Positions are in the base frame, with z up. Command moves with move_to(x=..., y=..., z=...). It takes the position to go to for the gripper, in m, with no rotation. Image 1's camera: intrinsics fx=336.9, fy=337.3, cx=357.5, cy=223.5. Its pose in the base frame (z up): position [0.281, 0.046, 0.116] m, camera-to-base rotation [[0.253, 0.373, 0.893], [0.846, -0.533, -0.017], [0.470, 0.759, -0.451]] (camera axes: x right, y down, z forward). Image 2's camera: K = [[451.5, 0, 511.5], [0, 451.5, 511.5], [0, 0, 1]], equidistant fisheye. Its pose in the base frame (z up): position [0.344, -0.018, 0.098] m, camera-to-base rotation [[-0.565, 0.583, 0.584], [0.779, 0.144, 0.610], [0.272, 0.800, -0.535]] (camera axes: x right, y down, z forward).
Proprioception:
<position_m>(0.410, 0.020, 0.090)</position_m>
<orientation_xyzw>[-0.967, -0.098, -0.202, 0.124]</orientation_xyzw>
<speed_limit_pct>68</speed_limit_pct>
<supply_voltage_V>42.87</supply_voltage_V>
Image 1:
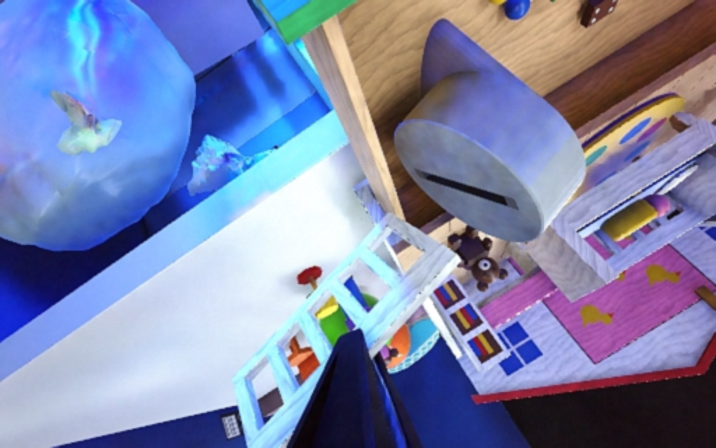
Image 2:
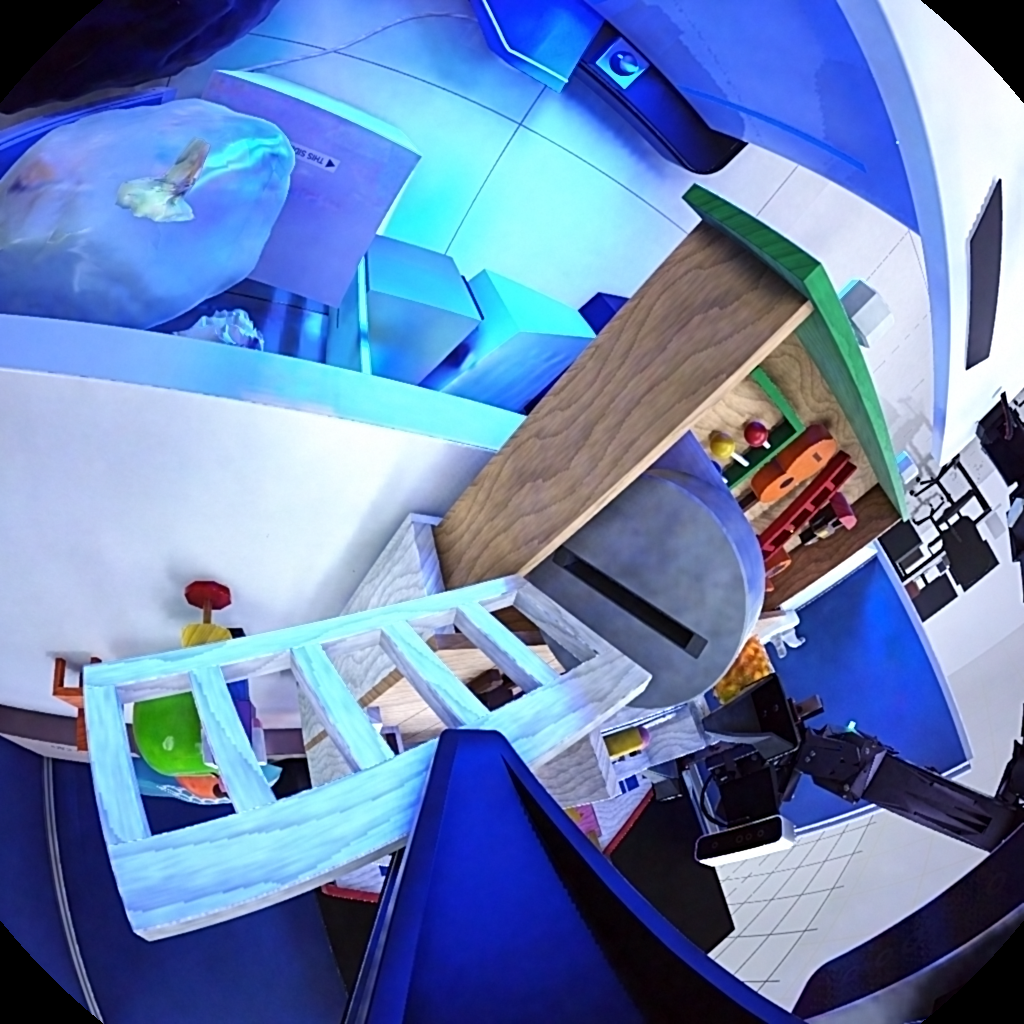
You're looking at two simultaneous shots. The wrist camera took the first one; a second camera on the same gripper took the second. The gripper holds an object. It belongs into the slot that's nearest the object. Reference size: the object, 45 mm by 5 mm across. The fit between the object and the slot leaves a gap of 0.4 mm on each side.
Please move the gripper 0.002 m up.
move_to(x=0.410, y=0.020, z=0.092)
